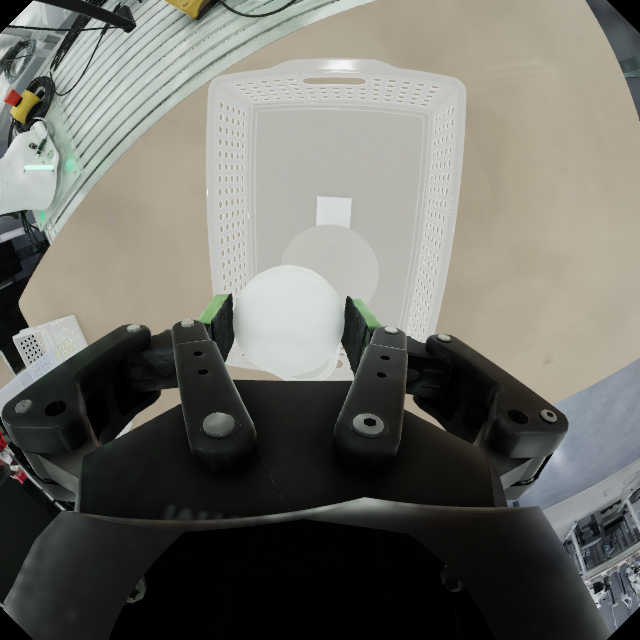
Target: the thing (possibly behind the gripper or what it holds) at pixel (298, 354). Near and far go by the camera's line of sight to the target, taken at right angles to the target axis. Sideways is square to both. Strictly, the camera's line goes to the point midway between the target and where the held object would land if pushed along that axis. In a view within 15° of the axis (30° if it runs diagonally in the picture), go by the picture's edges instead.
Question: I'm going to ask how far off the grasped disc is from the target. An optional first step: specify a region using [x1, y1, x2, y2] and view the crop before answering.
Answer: [160, 200, 470, 510]
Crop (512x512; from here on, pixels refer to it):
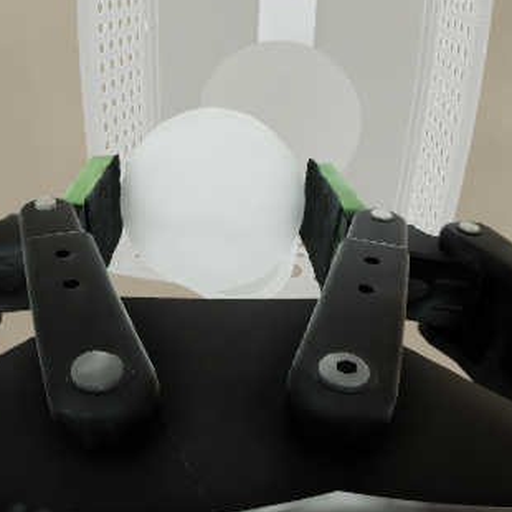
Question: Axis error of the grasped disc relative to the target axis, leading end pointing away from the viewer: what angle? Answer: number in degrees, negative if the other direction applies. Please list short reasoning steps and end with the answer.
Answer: Leading end at [212, 194]
10 mm back along its center line: [212, 203]
If it were straight, that would be at [204, 209]
The difference has a component of 8.2 px toward the viewer
At about 3.02 px/mm, that's 8.2 / 3.02 = 2.7 mm
Its tail end leans asin(2.7 / 10) = 16° that way, so its leading end points away from the viewer
Answer: 16
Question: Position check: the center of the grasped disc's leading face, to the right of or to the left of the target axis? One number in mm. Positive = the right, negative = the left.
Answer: -12.8
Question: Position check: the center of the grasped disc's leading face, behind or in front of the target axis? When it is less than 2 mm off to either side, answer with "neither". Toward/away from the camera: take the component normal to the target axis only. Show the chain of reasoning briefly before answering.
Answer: Leading end at [212, 194], target at [229, 255]
Gap along the axis ≈ 9.8 mm
Pushed straight on, it lands at [219, 181]
Its miss has a component of 63.4 px toward the viewer
Scale that way ≈ 2.56 px/mm
Offset = 63.4 / 2.56 = 24.8 mm
Answer: in front
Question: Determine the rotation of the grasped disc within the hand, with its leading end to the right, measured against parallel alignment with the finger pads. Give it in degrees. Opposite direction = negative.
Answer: 0
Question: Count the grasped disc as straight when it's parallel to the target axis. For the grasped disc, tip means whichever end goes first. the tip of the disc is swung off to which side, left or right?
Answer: left
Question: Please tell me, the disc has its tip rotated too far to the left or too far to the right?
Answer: Too far to the left.
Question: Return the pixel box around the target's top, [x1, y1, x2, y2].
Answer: [167, 195, 295, 306]
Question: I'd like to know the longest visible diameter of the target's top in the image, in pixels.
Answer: 130 px
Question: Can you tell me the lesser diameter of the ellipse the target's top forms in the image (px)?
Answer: 107 px
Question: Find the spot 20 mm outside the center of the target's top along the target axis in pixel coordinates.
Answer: [216, 289]
